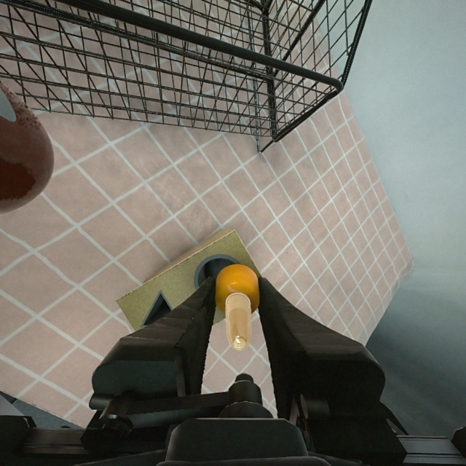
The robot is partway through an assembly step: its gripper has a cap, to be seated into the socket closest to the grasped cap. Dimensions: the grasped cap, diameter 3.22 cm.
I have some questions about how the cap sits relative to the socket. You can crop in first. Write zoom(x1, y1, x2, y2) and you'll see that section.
zoom(170, 220, 330, 380)
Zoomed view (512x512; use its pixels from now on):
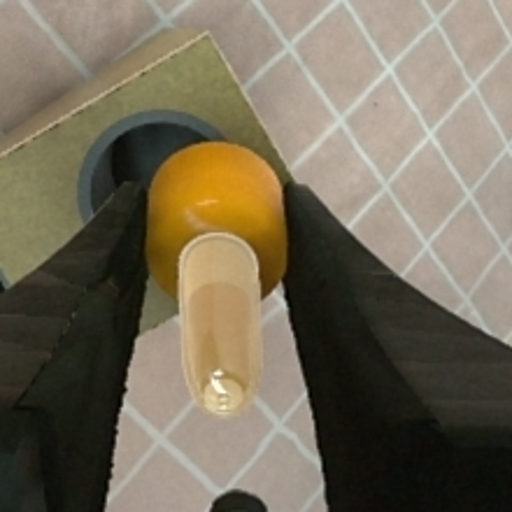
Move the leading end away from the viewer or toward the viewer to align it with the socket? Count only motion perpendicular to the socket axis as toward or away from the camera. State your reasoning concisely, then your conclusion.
Leading end at (215, 200), socket at (161, 193)
Gap along the axis ≈ 6.5 mm
Pushed straight in, it lands at (214, 191)
Its miss has a component of 9.6 px toward the viewer
Scale that way ≈ 3.83 px/mm
Offset = 9.6 / 3.83 = 2.5 mm
Answer: Away
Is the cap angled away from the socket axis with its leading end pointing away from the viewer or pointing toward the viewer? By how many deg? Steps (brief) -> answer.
Leading end at (215, 200)
50 mm back along its center line: (226, 403)
If it were straight, that would be at (218, 336)
The difference has a component of 71.8 px away from the viewer
At about 6.8 px/mm, that's 71.8 / 6.8 = 10.6 mm
Its back end leans asin(10.6 / 50) = 12° that way, so its leading end points toward the viewer
Answer: 12 degrees toward
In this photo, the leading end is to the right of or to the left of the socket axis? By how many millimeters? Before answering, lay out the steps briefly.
Leading end at (215, 200), socket at (161, 193)
Gap along the axis ≈ 6.5 mm
Pushed straight in, it lands at (214, 191)
Its miss has a component of 52.3 px to the right
Scale that way ≈ 3.9 px/mm
Offset = 52.3 / 3.9 = 13.4 mm
Answer: 13.4 mm right
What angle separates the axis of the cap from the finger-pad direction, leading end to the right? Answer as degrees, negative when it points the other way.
-2
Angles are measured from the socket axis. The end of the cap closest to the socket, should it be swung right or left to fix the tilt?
It should be swung right.
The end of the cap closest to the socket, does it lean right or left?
It leans left.
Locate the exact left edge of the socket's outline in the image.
(90, 184)
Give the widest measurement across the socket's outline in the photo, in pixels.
145
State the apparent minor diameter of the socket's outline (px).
141
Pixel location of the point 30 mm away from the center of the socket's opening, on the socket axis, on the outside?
(146, 249)
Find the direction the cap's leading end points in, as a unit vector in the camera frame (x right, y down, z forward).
[-0.01, -0.27, 0.96]
